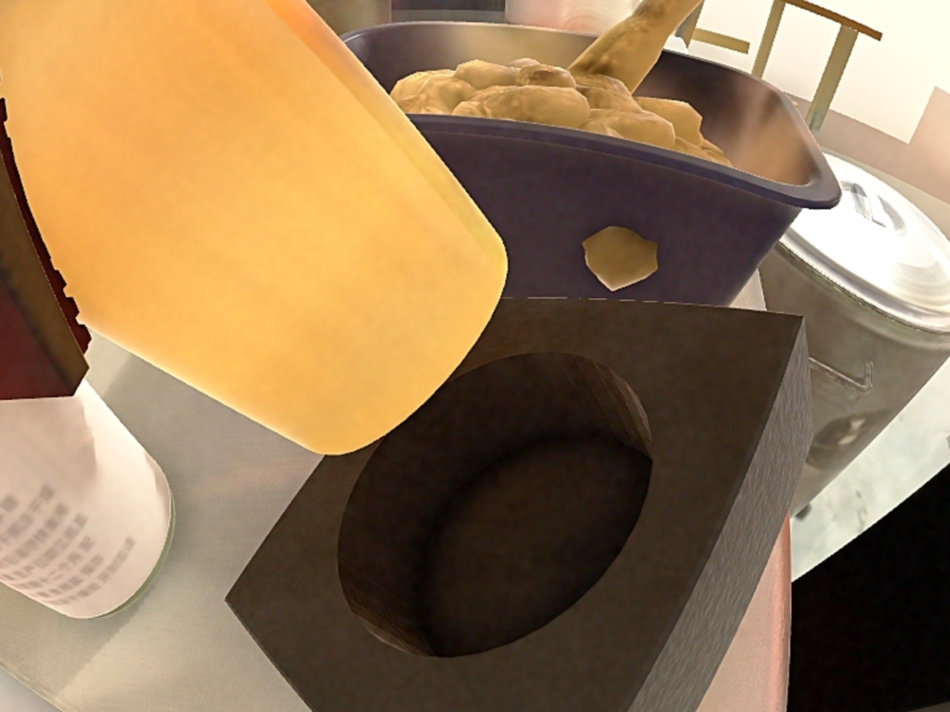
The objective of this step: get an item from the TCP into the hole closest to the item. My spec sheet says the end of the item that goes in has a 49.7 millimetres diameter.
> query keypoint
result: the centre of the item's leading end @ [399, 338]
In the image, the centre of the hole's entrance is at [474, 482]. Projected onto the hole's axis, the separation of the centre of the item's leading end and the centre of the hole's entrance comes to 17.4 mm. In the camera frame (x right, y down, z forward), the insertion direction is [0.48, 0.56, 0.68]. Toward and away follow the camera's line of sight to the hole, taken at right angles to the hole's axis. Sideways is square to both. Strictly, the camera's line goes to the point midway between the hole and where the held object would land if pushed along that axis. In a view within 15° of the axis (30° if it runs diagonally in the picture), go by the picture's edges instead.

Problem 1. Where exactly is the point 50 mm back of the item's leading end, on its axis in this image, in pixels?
[158, 137]
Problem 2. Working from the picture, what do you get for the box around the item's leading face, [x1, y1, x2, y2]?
[309, 238, 511, 459]
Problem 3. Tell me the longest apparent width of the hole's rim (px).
358 px
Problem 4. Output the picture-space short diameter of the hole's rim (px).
251 px
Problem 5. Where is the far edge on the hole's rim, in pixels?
[415, 406]
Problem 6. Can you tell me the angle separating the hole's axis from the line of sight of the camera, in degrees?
47.8°
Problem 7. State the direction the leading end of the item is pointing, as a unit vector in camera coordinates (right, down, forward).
[0.62, 0.48, 0.63]
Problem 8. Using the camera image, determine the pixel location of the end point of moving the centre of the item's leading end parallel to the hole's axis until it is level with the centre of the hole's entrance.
[454, 405]
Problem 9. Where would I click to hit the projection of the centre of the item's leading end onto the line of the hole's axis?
[409, 410]
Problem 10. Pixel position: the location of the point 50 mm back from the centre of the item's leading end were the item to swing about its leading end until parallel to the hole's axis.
[195, 96]
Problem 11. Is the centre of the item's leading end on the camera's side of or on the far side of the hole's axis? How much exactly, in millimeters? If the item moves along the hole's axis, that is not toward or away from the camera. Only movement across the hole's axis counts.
Far side, 19.1 mm
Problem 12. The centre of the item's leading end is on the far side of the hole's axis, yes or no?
Yes
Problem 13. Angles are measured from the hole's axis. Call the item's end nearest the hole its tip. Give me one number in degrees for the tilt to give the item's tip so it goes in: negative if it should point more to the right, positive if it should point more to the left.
+8.6°
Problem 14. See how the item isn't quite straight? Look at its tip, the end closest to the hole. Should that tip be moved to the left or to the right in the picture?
Left
